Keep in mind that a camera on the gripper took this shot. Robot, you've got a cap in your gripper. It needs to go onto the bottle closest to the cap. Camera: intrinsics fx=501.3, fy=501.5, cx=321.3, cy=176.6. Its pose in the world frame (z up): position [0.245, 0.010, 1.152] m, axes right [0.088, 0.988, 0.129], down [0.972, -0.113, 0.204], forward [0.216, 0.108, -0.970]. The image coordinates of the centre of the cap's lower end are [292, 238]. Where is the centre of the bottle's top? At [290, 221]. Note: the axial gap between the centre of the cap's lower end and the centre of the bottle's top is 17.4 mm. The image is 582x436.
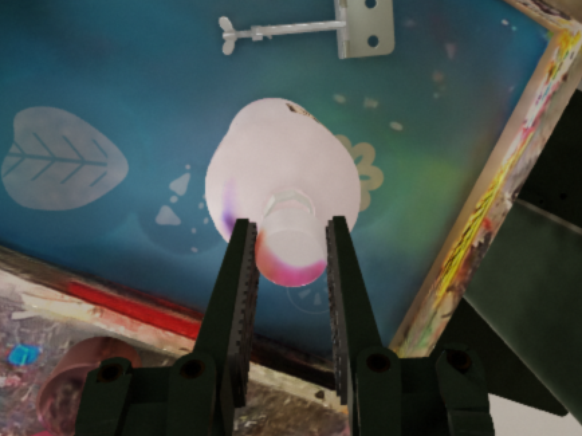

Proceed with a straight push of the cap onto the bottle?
No. Swing the cap's tail end 7° to the right and 7° toward the viewer, pivoting on its leading end. Shift the cap 2 mm toward the viewer. Then slide it straight on.

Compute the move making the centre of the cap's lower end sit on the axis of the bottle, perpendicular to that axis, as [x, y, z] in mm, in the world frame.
[-2.0, 0.6, 0.0]

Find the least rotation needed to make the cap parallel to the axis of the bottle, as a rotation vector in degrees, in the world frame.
[-6, -8, 0]

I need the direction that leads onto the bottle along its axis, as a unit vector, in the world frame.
[0.00, 0.00, -1.00]

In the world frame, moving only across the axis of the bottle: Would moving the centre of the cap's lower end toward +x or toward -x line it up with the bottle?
-x

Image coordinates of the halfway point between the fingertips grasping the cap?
[292, 246]

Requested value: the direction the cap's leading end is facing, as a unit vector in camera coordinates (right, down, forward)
[-0.04, -0.34, 0.94]

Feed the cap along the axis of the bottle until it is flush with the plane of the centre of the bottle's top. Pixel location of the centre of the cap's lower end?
[289, 225]

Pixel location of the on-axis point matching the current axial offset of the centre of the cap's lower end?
[293, 233]

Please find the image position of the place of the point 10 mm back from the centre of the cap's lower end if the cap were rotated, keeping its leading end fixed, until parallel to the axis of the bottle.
[294, 247]
